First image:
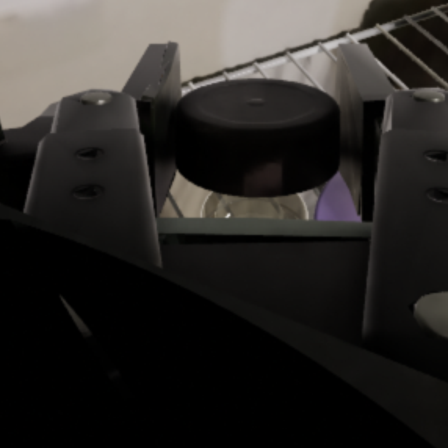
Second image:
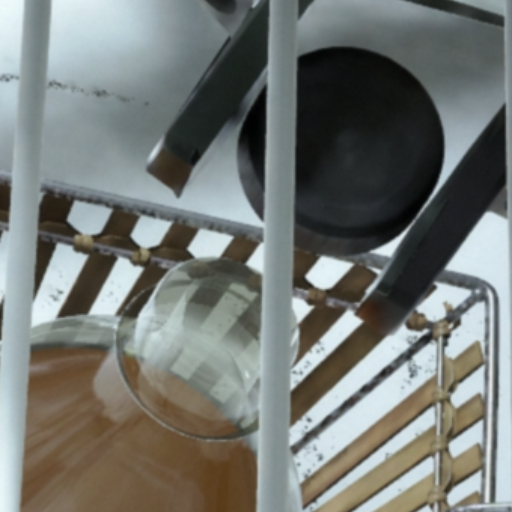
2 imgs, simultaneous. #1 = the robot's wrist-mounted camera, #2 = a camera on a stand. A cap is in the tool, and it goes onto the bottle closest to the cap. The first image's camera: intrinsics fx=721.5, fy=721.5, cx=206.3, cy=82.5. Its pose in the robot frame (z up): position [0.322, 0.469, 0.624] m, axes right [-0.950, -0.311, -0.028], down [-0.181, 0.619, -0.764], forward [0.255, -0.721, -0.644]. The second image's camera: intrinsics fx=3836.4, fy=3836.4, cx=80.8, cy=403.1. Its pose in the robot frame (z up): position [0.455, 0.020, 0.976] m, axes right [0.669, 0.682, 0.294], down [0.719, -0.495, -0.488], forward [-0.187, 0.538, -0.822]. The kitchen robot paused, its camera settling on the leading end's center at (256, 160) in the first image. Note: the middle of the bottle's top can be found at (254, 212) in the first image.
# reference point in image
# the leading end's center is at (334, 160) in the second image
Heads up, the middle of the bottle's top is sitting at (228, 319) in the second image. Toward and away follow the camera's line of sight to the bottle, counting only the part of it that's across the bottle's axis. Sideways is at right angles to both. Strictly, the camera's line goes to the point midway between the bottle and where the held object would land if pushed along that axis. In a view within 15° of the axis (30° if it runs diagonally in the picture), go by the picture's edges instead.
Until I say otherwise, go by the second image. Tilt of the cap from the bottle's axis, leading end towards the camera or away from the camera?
away
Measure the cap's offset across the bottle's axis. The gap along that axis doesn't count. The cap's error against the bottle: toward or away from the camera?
Away
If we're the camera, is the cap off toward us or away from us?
away from us
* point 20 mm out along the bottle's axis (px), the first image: (255, 150)
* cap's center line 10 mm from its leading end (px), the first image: (256, 110)
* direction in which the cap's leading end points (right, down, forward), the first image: [0.02, 0.95, 0.32]
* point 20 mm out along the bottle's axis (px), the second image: (271, 253)
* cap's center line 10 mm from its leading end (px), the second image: (346, 142)
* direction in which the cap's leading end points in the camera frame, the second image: [-0.11, 0.20, 0.97]
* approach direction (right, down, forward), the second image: [-0.29, 0.49, 0.82]
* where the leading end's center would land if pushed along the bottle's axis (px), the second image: (267, 265)
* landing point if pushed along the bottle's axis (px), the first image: (254, 261)
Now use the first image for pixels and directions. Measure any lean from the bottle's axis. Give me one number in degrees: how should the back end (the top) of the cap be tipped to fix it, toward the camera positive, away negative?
+22°
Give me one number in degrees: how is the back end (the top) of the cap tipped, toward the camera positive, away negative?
-22°
